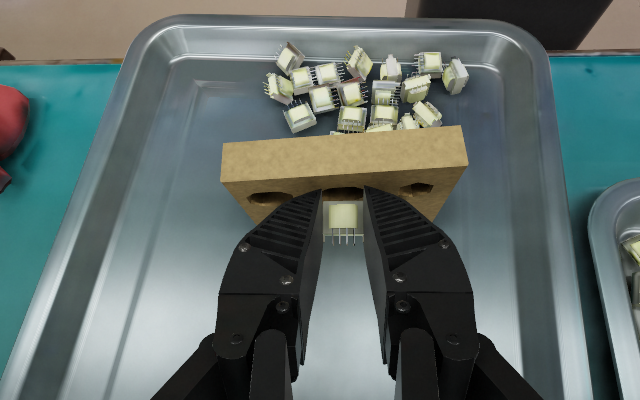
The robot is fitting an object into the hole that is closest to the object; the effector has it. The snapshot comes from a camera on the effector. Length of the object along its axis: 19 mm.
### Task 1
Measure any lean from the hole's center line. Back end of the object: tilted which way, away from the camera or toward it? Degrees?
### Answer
Away from the camera, 10°
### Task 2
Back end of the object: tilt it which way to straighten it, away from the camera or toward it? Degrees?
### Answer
Toward the camera, 10°
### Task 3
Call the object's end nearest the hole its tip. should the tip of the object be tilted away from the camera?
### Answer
yes
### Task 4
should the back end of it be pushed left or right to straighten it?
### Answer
right
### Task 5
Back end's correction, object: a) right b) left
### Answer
a
